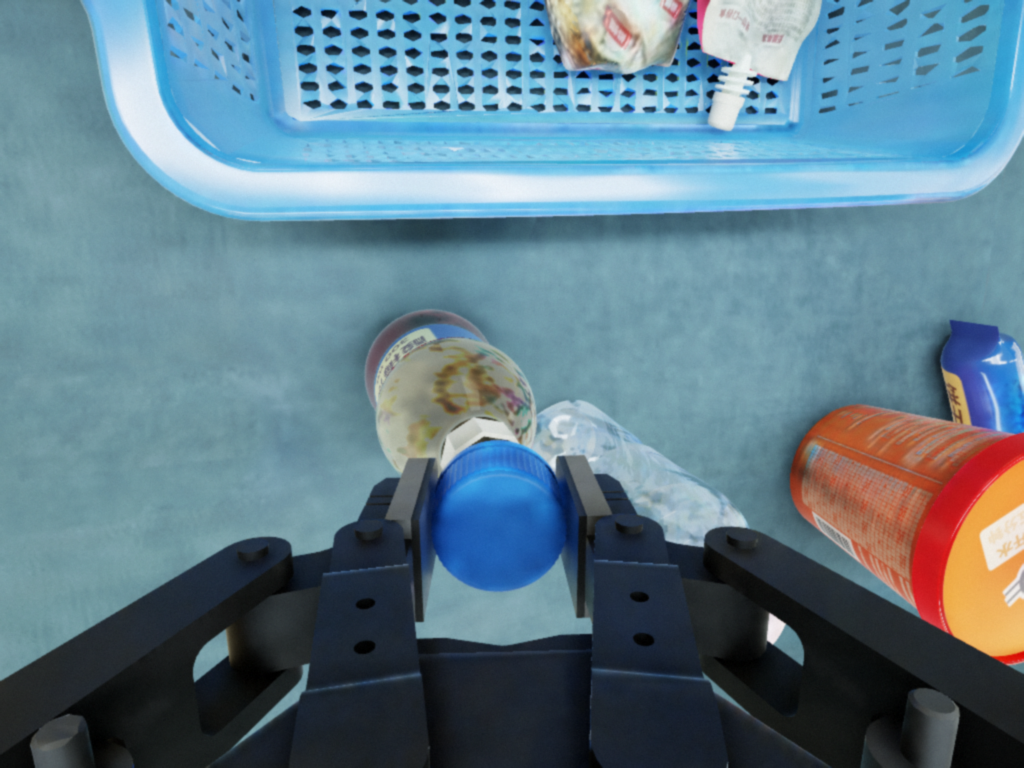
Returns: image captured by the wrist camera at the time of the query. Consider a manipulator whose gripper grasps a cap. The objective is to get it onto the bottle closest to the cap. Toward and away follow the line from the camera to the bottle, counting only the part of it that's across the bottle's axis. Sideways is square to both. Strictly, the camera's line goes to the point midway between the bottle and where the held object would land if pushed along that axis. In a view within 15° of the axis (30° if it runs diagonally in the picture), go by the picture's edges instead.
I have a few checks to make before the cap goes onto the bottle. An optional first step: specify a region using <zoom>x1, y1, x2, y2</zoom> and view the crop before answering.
<zoom>370, 340, 610, 580</zoom>
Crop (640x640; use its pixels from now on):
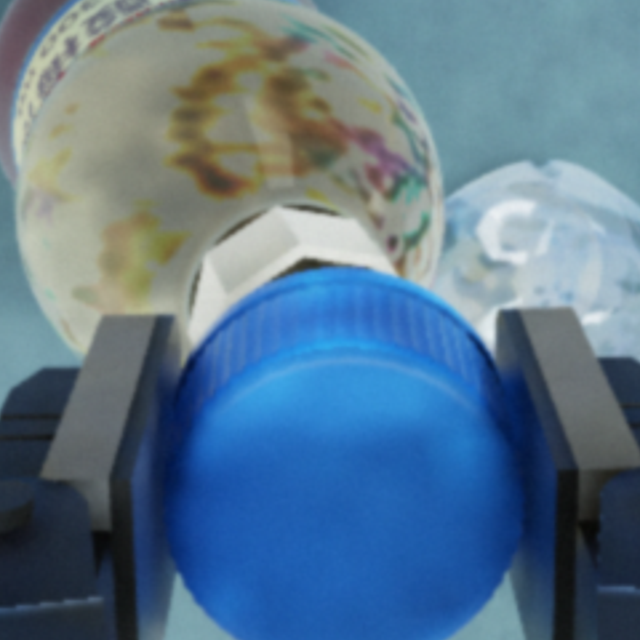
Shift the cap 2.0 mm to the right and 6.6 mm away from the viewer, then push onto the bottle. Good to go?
Not yet. Tilt the cap's tail end 10 degrees to the right and 6 degrees away from the viewer, pivoting on its leading end. Then make that move, and push it straight on.
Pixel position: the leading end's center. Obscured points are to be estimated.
(339, 425)
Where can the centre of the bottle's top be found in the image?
(319, 351)
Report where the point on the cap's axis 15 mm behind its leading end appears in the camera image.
(344, 500)
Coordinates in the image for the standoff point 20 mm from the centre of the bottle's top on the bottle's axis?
(363, 423)
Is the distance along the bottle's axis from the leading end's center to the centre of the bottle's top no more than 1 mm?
No
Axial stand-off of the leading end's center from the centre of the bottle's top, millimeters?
30.7 mm
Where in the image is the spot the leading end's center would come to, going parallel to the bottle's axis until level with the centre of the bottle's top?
(275, 313)
